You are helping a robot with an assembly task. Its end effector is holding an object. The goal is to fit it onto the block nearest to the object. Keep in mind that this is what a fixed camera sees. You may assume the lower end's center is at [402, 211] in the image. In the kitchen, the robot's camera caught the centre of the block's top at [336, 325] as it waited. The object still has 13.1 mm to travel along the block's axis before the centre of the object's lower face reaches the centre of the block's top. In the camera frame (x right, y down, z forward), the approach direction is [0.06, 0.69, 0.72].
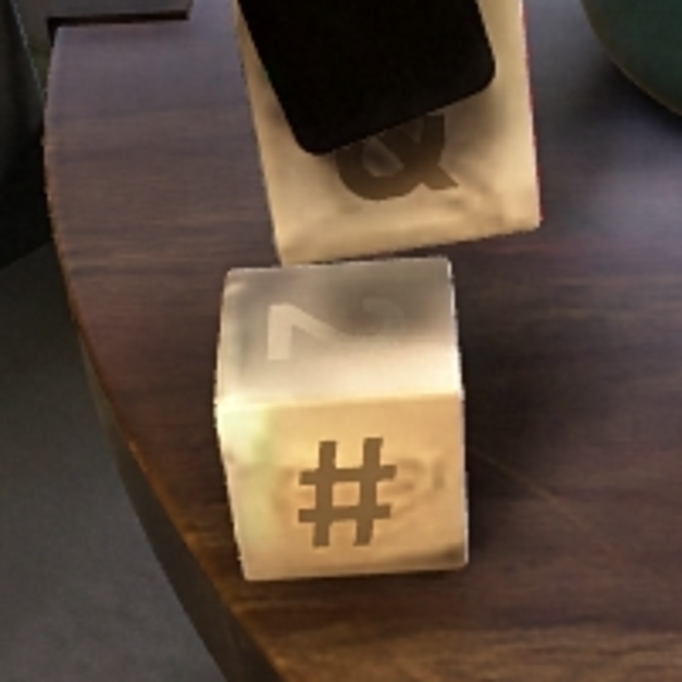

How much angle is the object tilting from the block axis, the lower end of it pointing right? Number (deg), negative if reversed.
4

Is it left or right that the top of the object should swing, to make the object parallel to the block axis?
Right

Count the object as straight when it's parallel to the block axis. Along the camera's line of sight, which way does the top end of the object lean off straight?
Away from the camera

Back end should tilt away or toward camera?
toward

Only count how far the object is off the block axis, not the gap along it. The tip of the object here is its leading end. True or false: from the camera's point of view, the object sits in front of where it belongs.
False

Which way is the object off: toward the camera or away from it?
Away from the camera, 3.2 mm.

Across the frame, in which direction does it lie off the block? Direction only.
right
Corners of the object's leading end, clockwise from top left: [280, 192], [512, 157], [543, 232], [278, 272]
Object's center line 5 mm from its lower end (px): [397, 169]
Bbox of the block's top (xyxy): [211, 251, 463, 406]
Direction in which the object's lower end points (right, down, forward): [0.14, 0.83, 0.54]
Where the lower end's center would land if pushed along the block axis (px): [408, 304]
